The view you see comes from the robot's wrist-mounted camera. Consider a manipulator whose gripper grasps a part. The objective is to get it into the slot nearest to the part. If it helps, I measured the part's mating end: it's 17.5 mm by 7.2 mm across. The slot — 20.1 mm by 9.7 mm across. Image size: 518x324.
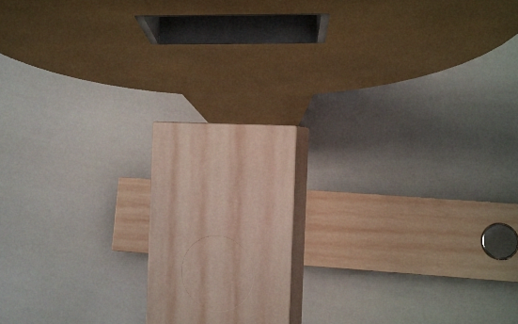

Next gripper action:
Tilt the part's rear end 10° toward the viewer, pivoting on its leading end. Twist it 12° clockwise, as seen from its rear end. Move the part 2.1 mm toward the viewer. Then push it straight in.

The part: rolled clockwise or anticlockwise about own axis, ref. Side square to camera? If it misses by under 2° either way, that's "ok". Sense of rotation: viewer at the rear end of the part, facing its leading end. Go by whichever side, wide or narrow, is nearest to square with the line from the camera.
anticlockwise
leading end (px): (231, 123)
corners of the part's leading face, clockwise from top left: (152, 120), (297, 125), (309, 127), (174, 122)
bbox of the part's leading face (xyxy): [152, 120, 309, 127]
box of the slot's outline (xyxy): [143, 14, 321, 43]
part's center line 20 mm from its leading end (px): (224, 290)
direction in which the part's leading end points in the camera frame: [0.04, -1.00, -0.02]
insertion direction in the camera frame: [0.02, -0.99, 0.16]
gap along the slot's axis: 10.9 mm
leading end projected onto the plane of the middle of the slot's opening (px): (233, 35)
